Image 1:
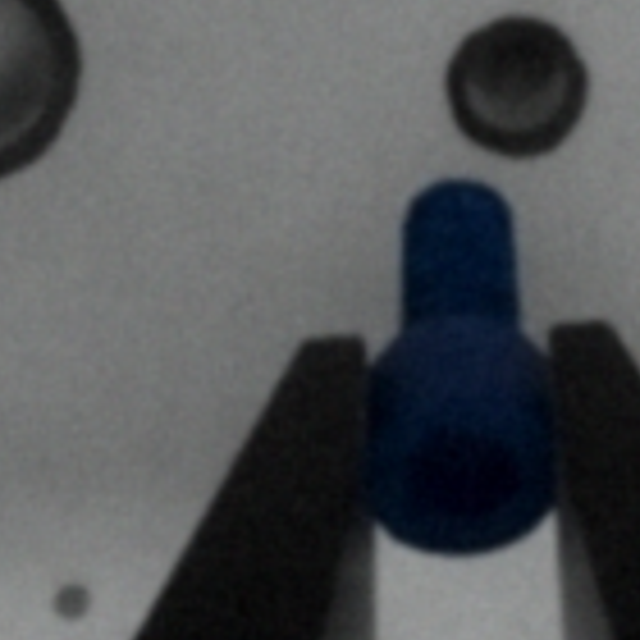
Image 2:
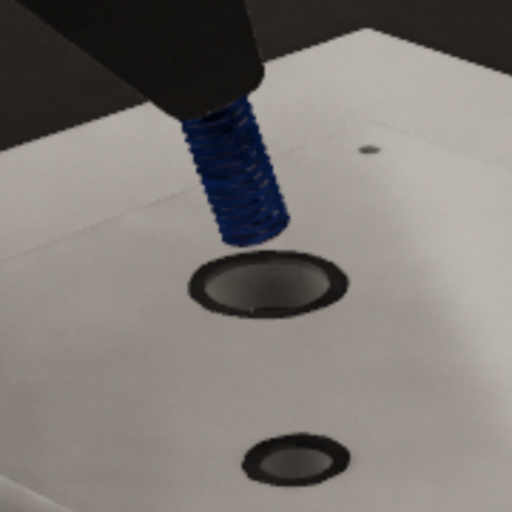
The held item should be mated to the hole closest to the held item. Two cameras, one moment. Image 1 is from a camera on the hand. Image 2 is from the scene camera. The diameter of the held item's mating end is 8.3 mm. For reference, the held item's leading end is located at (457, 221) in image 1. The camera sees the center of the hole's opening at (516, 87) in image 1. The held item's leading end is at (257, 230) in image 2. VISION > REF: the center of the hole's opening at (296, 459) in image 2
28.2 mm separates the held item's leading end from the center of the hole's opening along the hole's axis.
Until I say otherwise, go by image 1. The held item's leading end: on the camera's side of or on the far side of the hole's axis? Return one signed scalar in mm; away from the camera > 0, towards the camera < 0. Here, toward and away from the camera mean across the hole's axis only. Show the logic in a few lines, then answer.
Image 1: leading end at (457, 221), hole at (516, 87)
Image 2: leading end at (257, 230), hole at (296, 459)
Let g be the gap along the axis, d the offset away from image 1's camera, and s the offset to the right in image 1
s ≈ -6.0 mm
In image 1 it looks 9.1 mm out along the axis: 0.29 g + 0.96 d + 0.05 s = 9.1
In image 2 it looks 27.1 mm out along the axis: 0.86 g - 0.1 d - 0.5 s = 27.1
Solving: g = 28.2 mm, d = 1.3 mm
Answer: 1.3
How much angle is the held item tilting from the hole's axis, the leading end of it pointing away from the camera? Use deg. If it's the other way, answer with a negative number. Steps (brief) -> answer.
If it were straight, the held item would be seen about 20° from end-on
It's seen about 33° from end-on
Its back end leans 33 - 20 = 13° away from the camera, so its leading end points towards the camera
Answer: -13
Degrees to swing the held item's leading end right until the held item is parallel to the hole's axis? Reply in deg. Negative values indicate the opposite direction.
-1
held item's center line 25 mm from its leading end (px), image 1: (464, 438)
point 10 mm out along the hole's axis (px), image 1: (522, 121)
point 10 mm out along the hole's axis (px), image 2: (290, 388)
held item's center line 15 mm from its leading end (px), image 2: (217, 114)
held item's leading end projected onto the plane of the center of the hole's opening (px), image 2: (273, 438)
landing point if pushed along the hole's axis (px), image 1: (451, 110)
